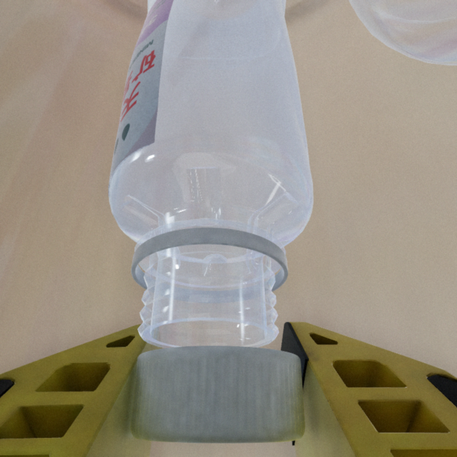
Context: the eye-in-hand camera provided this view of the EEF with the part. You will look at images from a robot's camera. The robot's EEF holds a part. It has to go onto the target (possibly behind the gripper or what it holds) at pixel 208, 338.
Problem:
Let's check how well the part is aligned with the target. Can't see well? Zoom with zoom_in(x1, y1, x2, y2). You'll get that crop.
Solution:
zoom_in(70, 207, 320, 457)
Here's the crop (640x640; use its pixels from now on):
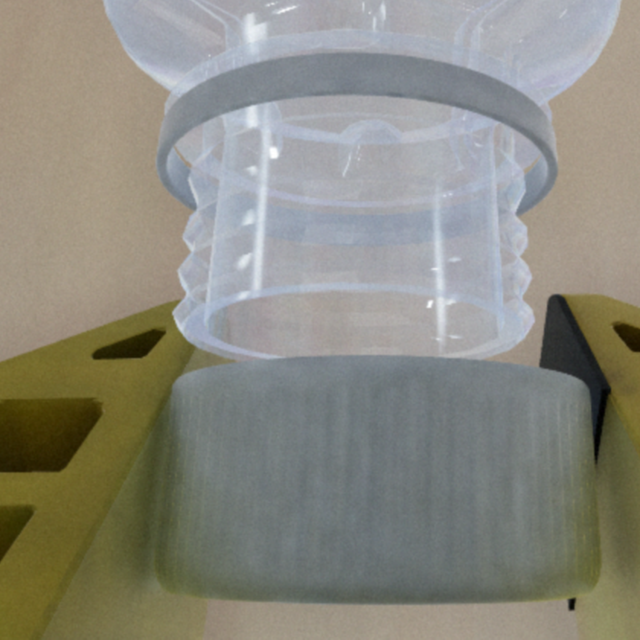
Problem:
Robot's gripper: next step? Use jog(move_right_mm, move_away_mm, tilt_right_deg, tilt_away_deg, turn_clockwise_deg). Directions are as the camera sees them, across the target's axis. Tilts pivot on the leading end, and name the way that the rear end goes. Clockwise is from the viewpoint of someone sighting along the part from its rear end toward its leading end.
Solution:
jog(-2.3, -7.0, 0, -2, 0)
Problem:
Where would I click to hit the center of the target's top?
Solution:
(354, 336)
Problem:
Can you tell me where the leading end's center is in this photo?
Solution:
(381, 391)
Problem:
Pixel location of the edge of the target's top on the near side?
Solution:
(352, 285)
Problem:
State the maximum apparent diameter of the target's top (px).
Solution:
363 px
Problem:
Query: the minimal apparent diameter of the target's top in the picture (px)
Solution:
86 px
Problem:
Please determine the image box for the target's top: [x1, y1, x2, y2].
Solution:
[170, 286, 534, 372]
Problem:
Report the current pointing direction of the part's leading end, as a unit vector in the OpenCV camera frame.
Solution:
[0.01, -0.88, 0.47]
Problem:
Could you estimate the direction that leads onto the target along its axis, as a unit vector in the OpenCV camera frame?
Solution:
[0.00, -0.86, 0.51]
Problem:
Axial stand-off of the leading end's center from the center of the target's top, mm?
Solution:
2.9 mm
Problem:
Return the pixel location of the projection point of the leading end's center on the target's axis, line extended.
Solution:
(353, 375)
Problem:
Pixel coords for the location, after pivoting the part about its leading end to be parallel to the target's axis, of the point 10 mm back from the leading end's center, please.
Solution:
(380, 523)
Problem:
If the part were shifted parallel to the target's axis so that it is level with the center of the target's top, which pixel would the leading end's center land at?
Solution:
(382, 355)
